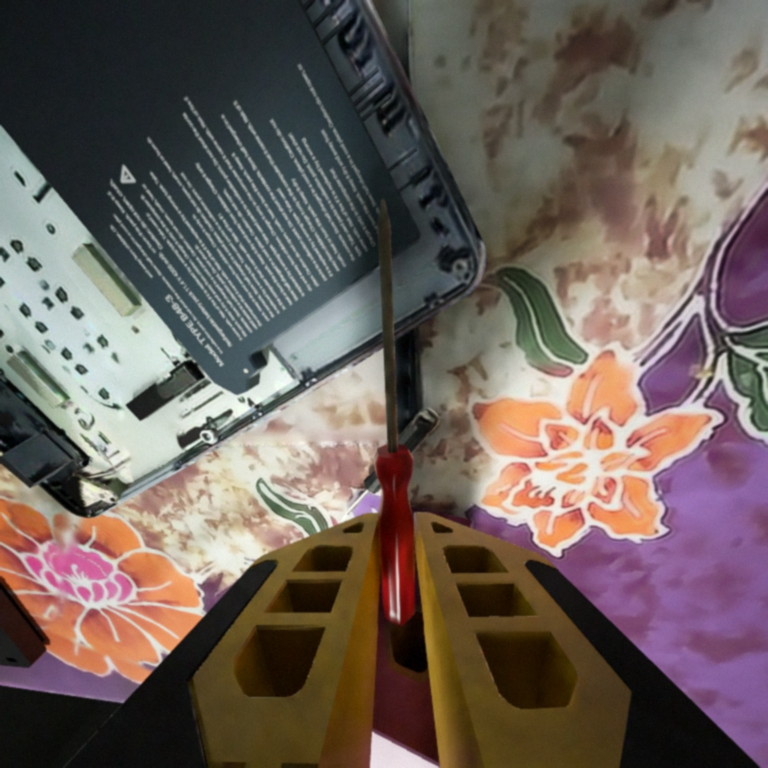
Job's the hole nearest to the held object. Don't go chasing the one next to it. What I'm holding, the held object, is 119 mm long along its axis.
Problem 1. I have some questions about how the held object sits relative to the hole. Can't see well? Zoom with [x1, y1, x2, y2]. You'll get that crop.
[260, 450, 510, 700]
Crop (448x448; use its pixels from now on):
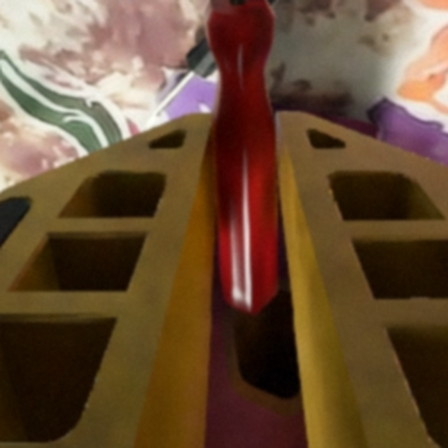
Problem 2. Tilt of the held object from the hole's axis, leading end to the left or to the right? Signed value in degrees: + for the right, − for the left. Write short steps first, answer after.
Leading end at (249, 293)
50 mm back along its center line: (239, 47)
If it were straight, that would be at (231, 68)
The difference has a component of 8.3 px to the right
At about 6.56 px/mm, that's 8.3 / 6.56 = 1.3 mm
Its rear end leans asin(1.3 / 50) = 1° that way, so its leading end points to the left
Final answer: -1
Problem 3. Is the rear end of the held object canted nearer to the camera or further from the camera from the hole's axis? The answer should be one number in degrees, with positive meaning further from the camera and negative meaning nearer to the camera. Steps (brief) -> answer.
If it were straight, the held object would be seen about 31° from end-on
It's seen about 36° from end-on
Its rear end leans 36 - 31 = 5° further from the camera, so its leading end points nearer to the camera
Final answer: 5
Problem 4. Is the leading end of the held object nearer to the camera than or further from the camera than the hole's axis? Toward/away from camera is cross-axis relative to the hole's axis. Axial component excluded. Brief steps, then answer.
Leading end at (249, 293), hole at (276, 337)
Gap along the axis ≈ 7.0 mm
Pushed straight in, it lands at (251, 318)
Its miss has a component of 20.4 px further from the camera
Scale that way ≈ 6.53 px/mm
Offset = 20.4 / 6.53 = 3.1 mm
Final answer: further
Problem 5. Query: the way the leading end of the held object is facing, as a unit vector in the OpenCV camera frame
[0.04, 0.97, 0.24]
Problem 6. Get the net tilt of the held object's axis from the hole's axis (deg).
6 degrees
